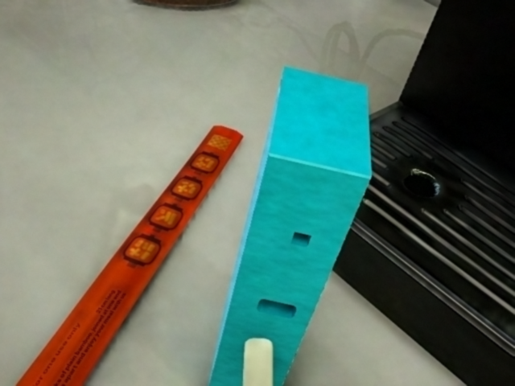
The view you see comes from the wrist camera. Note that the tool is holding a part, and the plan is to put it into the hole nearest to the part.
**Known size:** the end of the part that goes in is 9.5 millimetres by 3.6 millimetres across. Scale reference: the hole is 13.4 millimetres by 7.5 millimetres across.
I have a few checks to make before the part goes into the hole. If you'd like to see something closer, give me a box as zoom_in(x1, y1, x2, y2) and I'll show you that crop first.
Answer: zoom_in(180, 256, 310, 386)
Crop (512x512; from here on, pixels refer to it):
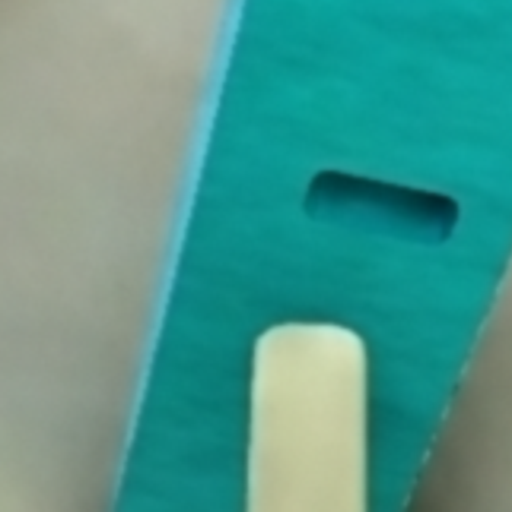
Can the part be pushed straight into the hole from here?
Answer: Not yet. Swing the part's back end 6 degrees left and 2 degrees towards the camera, pivoting on its leading end. Twist it 10 degrees clockwise, as seen from its back end. Move the part 5 mm right. Then slide it straight in.
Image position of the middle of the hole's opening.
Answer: (380, 208)
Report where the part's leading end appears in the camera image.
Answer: (310, 331)
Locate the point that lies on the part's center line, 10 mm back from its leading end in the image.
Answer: (308, 438)
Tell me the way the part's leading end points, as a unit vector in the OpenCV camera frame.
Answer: [0.02, -0.68, 0.73]
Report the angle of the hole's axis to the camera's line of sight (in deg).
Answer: 52 degrees
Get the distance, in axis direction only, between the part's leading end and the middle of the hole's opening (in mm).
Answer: 13 mm
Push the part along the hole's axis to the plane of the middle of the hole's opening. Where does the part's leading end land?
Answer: (327, 208)
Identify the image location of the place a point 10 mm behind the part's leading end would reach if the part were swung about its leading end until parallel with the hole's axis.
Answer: (295, 434)
